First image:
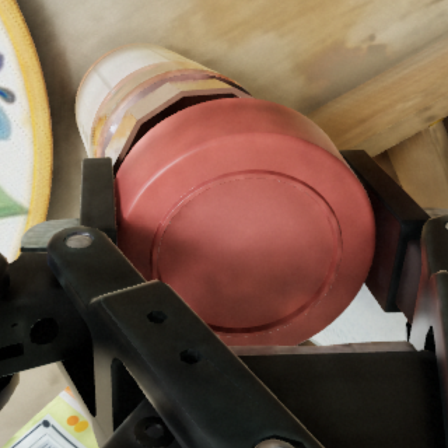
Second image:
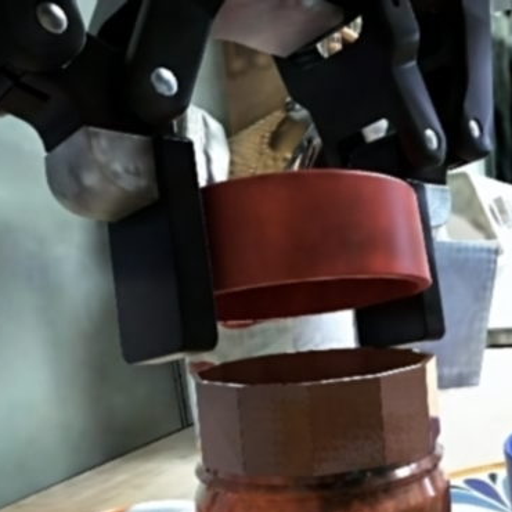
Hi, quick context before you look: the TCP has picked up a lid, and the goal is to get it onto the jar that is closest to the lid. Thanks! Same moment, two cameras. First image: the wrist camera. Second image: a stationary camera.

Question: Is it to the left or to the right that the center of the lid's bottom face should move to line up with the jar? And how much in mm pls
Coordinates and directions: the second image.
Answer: right, 2.8 mm
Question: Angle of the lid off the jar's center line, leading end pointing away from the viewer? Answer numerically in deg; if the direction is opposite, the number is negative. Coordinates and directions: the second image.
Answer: -11.2
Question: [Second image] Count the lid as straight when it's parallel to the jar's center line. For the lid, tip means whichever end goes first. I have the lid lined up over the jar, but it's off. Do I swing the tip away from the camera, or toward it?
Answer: Away from the camera.
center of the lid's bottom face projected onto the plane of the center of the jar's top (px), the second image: [299, 363]
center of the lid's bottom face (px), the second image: [294, 302]
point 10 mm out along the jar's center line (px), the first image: [221, 195]
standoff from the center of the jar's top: 12.5 mm
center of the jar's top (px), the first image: [209, 184]
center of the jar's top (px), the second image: [312, 363]
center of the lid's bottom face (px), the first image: [228, 211]
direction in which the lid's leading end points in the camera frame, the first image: [0.00, -0.39, 0.92]
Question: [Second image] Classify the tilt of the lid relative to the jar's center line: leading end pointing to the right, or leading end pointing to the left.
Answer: right
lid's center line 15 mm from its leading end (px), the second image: [285, 230]
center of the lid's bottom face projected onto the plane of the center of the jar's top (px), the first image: [213, 195]
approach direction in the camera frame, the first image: [-0.10, -0.23, 0.97]
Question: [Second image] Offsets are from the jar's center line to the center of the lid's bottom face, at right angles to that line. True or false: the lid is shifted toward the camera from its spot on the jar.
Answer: False
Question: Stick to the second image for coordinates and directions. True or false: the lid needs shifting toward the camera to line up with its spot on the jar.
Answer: True
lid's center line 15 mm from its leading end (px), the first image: [241, 244]
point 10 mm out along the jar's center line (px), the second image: [308, 314]
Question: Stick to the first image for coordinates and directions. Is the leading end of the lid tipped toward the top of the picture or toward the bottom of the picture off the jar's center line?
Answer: up
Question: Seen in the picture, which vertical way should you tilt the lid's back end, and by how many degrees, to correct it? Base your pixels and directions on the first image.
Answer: Up, 9.8°
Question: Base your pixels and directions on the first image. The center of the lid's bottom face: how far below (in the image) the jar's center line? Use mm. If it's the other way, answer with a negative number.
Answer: +3.1
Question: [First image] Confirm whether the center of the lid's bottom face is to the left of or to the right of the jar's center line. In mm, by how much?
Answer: right, 1.1 mm
